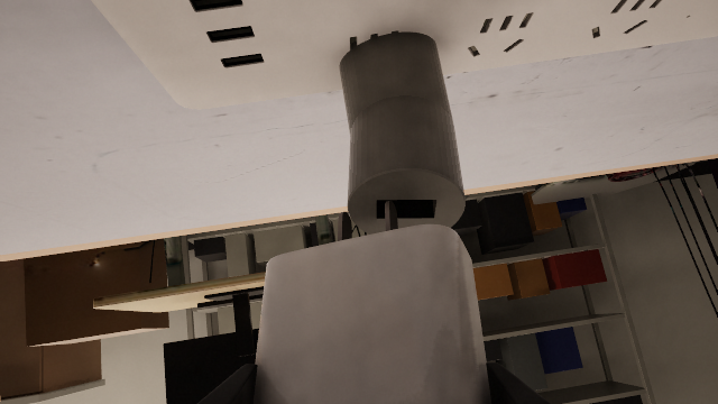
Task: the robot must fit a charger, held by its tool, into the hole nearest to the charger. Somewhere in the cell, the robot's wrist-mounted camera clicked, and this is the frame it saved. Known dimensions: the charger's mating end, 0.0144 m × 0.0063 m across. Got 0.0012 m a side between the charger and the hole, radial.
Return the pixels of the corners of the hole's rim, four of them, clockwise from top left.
(376, 199), (437, 199), (434, 218), (376, 218)
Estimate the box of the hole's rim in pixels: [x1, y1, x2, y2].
[376, 199, 437, 218]
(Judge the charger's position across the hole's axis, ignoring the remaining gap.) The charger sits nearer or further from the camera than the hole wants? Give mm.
Nearer, 6.9 mm.
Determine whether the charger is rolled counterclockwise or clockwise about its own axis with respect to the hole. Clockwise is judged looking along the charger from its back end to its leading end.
Counterclockwise
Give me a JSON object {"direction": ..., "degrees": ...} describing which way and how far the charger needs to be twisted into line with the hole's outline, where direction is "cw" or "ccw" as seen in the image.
{"direction": "cw", "degrees": 21}
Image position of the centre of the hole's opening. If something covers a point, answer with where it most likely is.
(405, 209)
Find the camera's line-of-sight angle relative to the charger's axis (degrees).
57
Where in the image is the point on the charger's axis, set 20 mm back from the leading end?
(368, 277)
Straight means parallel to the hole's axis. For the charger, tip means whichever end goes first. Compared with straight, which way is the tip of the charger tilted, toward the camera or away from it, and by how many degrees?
Toward the camera, 5°
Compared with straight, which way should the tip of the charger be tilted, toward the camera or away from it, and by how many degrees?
Away from the camera, 5°
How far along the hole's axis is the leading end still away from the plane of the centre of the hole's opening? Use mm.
4.6 mm
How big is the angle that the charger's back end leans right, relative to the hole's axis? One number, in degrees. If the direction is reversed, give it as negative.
1
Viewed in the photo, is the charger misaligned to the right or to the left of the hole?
Left
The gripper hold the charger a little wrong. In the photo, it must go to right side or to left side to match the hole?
Right side
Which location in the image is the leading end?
(367, 208)
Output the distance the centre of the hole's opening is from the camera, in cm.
13.7 cm
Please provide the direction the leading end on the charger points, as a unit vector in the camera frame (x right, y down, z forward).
[0.00, -0.83, 0.56]
